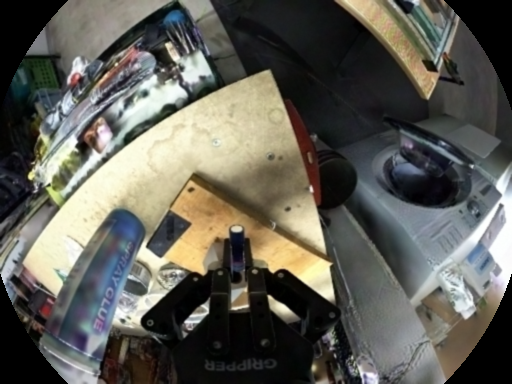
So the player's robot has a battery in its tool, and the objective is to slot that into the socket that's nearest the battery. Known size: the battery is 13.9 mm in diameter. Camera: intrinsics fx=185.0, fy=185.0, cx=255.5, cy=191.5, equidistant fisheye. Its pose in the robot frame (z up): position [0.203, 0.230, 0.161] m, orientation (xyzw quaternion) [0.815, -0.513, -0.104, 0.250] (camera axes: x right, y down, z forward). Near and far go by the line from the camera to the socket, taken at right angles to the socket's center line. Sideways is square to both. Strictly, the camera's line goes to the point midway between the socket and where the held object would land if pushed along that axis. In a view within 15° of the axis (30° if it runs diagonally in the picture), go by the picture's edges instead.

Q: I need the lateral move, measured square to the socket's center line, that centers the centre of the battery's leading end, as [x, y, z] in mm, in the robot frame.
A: [0.0, -1.6, -0.8]
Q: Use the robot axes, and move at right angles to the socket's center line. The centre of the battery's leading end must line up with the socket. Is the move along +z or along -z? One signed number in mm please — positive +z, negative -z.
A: -0.8
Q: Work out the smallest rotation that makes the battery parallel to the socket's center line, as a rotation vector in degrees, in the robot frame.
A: [0, -8, -25]
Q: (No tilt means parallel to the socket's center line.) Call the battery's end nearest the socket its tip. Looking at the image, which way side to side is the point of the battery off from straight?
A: Right
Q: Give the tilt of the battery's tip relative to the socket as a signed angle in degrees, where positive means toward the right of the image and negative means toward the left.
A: +25°
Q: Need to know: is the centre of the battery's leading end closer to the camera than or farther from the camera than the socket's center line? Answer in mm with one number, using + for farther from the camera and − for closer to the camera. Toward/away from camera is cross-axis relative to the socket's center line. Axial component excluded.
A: -1.5
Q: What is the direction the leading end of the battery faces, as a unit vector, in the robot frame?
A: [-0.90, -0.42, 0.13]
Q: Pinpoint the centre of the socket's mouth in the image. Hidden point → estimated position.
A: (233, 275)
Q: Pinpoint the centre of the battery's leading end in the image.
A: (238, 267)
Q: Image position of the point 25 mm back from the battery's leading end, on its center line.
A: (237, 250)
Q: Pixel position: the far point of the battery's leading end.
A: (241, 263)
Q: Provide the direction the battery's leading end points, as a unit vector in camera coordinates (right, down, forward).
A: [-0.02, 0.92, 0.40]
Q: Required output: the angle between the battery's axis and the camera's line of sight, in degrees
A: 43
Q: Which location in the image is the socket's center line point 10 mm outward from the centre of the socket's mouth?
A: (237, 271)
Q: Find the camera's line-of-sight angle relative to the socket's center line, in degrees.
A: 39
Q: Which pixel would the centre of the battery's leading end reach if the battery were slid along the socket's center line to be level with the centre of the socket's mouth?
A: (232, 276)
